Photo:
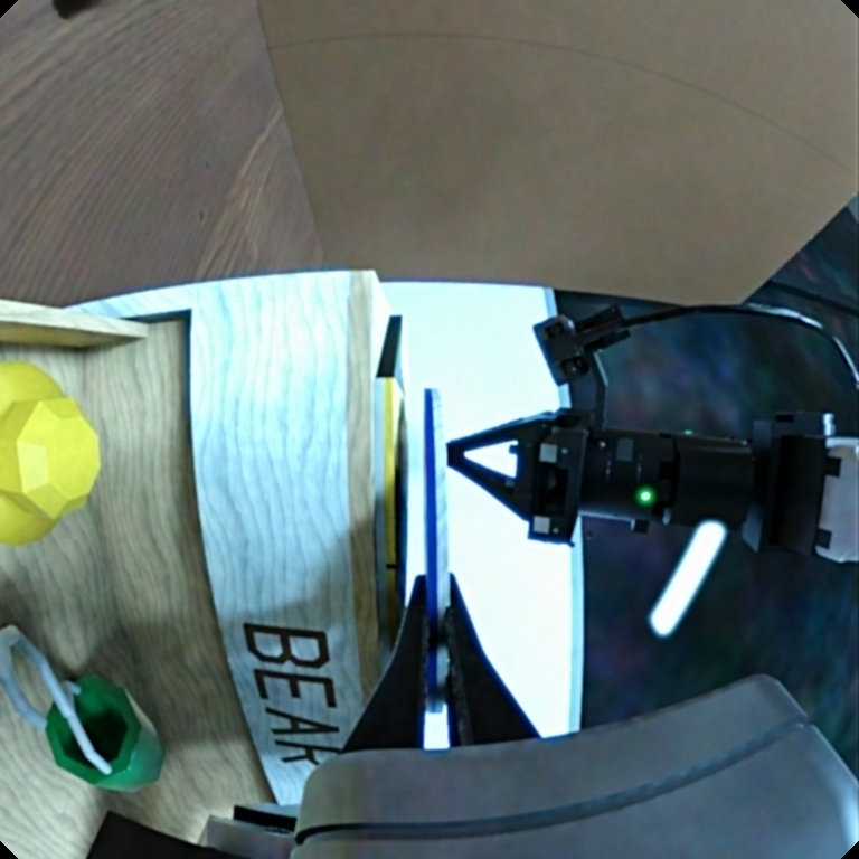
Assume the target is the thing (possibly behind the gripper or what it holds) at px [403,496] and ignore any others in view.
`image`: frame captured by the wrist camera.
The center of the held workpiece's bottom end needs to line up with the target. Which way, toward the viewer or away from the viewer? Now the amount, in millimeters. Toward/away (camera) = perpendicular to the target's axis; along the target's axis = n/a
Hard to tell from this view: probably between 5.0 mm away and 34.0 mm away. I'd look again from closer, or from another side.
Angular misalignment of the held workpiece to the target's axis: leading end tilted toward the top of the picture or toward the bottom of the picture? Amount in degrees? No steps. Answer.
1° down
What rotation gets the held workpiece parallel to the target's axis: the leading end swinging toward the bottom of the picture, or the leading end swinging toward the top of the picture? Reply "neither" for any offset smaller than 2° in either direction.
neither
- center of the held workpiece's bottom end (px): [424, 550]
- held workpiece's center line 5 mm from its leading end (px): [435, 550]
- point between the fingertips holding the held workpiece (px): [433, 582]
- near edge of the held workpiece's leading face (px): [426, 568]
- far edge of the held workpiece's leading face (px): [423, 542]
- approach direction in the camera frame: [-1.00, -0.01, -0.02]
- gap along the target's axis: 9.8 mm
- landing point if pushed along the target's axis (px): [401, 550]
